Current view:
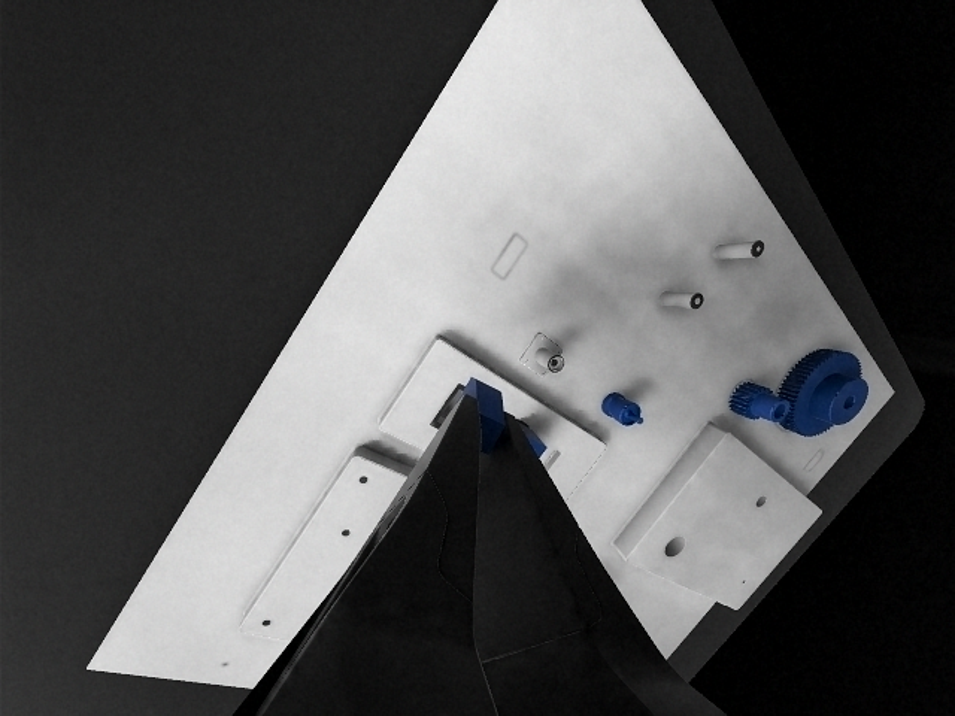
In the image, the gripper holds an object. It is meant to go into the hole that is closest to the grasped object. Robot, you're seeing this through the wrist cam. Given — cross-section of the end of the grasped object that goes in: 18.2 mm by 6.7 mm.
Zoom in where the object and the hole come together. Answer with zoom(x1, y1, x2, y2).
zoom(390, 240, 630, 480)
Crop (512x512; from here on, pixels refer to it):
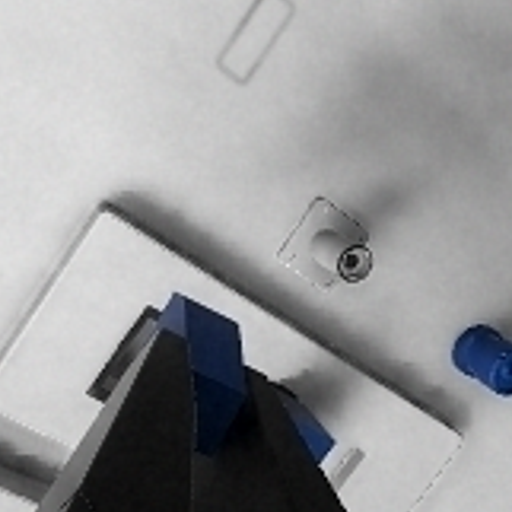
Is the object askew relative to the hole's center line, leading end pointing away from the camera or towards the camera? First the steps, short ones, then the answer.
Leading end at (165, 346)
20 mm back along its center line: (190, 395)
If it were straight, that would be at (194, 404)
The difference has a component of 9.8 px towards the camera
At about 6.32 px/mm, that's 9.8 / 6.32 = 1.6 mm
Its tail end leans asin(1.6 / 20) = 5° that way, so its leading end points away from the camera
Answer: Away
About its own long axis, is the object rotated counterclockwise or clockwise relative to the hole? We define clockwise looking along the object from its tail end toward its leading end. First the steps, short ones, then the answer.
Across its leading end, its midline runs from (139, 392) to (191, 298)
Matched to the hole, that would run from (135, 390) to (195, 301)
So it's rolled about 5° counterclockwise
Answer: Counterclockwise
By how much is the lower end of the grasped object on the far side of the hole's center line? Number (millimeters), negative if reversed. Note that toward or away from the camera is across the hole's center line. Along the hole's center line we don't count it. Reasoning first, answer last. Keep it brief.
Leading end at (165, 346), hole at (138, 360)
Gap along the axis ≈ 30.5 mm
Pushed straight in, it lands at (137, 288)
Its miss has a component of 66.6 px towards the camera
Scale that way ≈ 4.21 px/mm
Offset = 66.6 / 4.21 = 15.8 mm
Answer: -15.8
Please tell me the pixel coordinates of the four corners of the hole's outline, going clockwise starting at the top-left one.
(149, 317), (176, 333), (127, 403), (99, 388)
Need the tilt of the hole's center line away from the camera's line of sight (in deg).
27
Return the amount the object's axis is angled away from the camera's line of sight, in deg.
22
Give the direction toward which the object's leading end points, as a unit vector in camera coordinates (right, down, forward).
[-0.21, -0.19, 0.96]
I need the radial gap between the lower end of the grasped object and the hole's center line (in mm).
16.9
